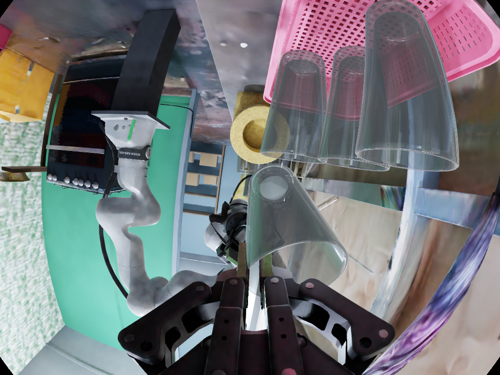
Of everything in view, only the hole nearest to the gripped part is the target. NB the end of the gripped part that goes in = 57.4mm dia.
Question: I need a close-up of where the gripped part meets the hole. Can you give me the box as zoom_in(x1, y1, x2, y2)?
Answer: zoom_in(140, 110, 370, 340)
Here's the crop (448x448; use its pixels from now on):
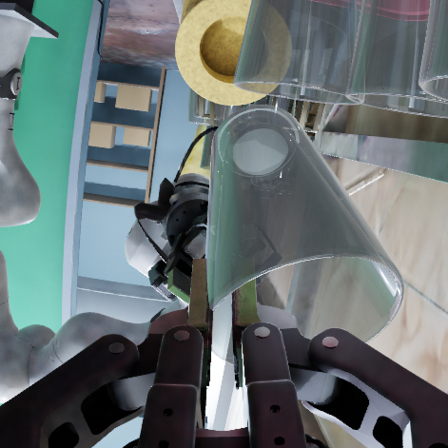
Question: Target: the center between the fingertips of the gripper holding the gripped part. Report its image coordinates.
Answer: [223, 283]
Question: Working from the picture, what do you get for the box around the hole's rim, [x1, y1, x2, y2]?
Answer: [199, 15, 268, 83]
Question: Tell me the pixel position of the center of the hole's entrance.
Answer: [234, 50]
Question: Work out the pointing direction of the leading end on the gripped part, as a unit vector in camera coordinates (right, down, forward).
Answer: [-0.06, -0.53, 0.84]
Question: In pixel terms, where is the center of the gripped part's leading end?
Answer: [257, 145]
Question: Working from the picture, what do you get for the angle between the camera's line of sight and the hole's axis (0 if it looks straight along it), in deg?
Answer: 13
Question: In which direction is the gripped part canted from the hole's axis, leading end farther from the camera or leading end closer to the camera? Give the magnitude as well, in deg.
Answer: 6° closer
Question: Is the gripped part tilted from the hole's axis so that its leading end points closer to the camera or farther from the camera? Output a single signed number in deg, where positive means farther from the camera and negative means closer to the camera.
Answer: -6
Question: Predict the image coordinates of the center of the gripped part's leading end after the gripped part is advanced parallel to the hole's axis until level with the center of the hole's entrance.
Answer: [240, 84]
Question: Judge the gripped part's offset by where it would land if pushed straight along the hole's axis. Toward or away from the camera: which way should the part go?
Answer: Toward the camera
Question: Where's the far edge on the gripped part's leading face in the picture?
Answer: [268, 180]
